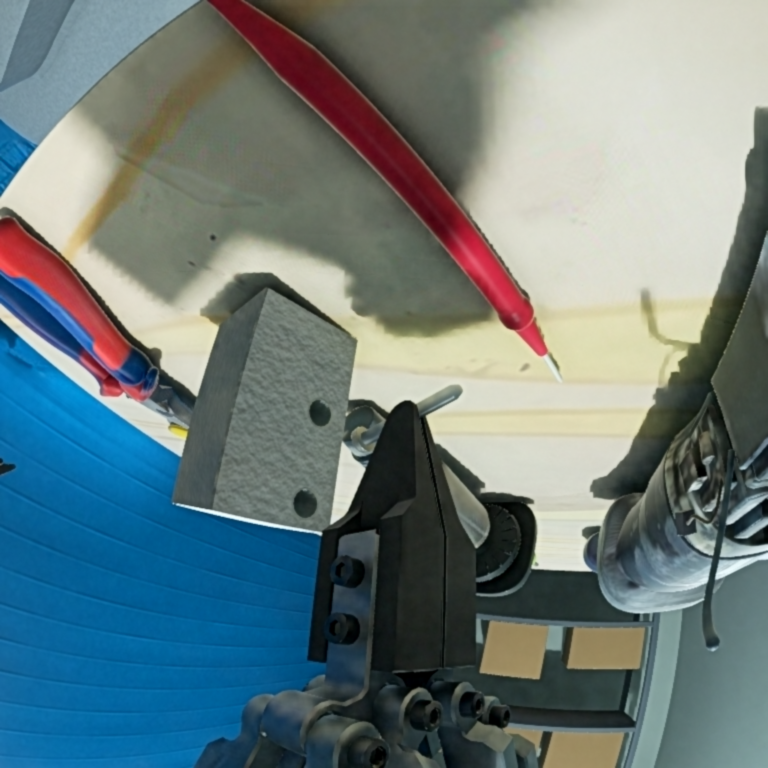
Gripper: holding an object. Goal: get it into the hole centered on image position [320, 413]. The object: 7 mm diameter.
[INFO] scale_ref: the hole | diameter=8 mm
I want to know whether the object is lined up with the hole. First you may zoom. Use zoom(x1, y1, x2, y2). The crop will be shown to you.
zoom(290, 380, 480, 570)
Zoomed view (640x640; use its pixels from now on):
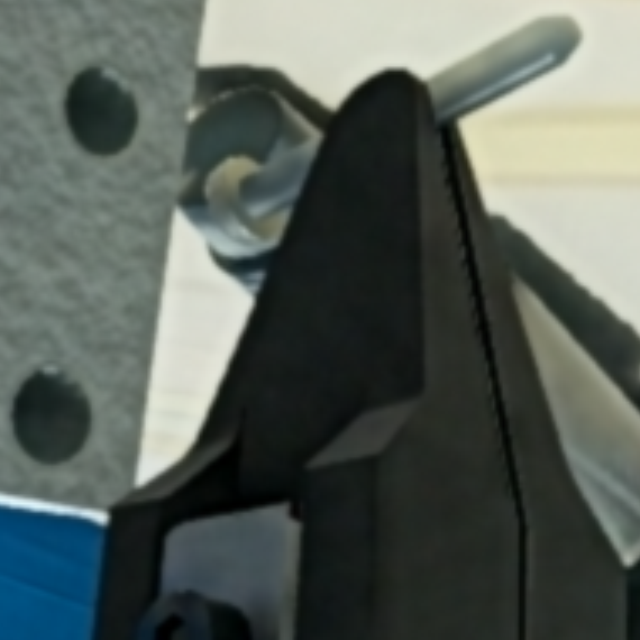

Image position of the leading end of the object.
(227,212)

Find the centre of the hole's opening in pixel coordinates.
(102,111)

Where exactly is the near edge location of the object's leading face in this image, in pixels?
(201,216)

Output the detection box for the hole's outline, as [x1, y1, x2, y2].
[65, 66, 137, 156]

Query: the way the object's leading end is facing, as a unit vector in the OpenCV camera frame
[-0.77, 0.46, 0.45]

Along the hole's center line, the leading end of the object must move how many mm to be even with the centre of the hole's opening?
15 mm

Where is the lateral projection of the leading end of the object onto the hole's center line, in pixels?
(218,81)

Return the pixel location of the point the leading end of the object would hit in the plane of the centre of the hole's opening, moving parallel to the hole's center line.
(109,229)

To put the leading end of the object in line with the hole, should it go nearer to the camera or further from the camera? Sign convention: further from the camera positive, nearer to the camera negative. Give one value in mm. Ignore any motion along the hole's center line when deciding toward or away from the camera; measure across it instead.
2

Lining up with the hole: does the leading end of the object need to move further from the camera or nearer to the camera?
further

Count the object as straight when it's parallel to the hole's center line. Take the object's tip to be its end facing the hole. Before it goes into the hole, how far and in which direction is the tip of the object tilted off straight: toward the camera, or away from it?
12° toward the camera

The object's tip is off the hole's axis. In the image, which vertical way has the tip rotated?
Down
